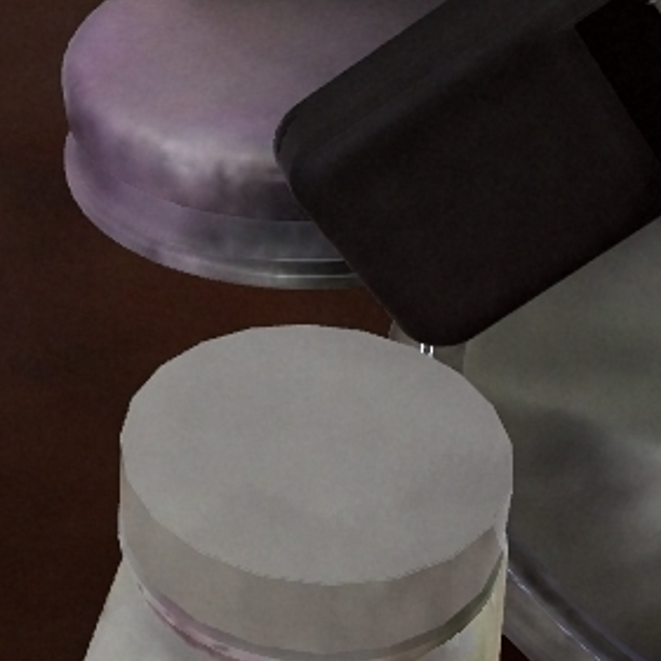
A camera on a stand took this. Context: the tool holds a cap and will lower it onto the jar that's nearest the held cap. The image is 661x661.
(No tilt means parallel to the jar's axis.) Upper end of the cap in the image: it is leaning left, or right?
left
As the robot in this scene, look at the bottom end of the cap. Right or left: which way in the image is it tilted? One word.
right
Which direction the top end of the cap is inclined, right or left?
It is inclined to the left.
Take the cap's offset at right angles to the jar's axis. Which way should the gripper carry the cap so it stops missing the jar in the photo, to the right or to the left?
It should carry it to the right.
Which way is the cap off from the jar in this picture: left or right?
left
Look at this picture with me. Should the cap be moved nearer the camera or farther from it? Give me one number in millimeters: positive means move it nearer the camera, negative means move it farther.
-1 mm
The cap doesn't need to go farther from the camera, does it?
Yes, it does.
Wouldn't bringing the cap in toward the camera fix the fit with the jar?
No
